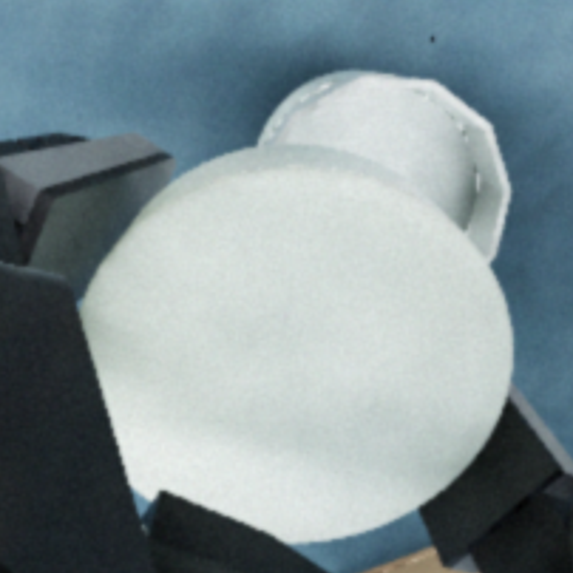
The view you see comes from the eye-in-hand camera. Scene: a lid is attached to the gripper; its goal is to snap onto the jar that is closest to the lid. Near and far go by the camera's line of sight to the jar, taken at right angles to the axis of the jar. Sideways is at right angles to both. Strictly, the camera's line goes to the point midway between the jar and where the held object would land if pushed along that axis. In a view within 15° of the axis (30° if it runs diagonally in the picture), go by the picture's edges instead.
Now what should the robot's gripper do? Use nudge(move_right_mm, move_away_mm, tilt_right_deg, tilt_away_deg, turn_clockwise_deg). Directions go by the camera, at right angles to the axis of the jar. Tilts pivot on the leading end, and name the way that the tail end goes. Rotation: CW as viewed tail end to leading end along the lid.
nudge(20.8, 0.1, 1, -1, 0)
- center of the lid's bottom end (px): [289, 332]
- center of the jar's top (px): [379, 219]
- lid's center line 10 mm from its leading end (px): [292, 367]
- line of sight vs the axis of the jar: 19 deg
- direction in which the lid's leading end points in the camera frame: [-0.02, -0.47, 0.88]
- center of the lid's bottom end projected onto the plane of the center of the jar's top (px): [282, 257]
